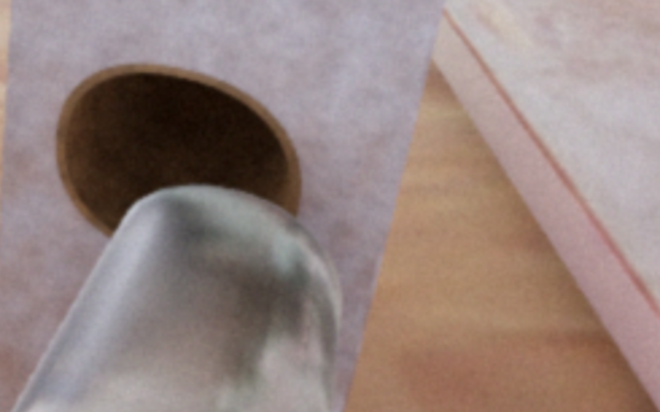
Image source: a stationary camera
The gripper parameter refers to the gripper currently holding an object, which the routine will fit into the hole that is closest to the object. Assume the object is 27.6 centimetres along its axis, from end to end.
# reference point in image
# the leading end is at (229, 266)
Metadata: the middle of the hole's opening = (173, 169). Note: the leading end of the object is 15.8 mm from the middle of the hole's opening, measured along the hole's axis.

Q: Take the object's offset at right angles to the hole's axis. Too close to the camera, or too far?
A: Too close.
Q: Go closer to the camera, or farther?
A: Farther.
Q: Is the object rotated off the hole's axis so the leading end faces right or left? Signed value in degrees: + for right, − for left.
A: +2
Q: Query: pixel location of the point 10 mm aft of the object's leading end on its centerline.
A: (207, 334)
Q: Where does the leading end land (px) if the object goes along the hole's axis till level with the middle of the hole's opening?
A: (254, 174)
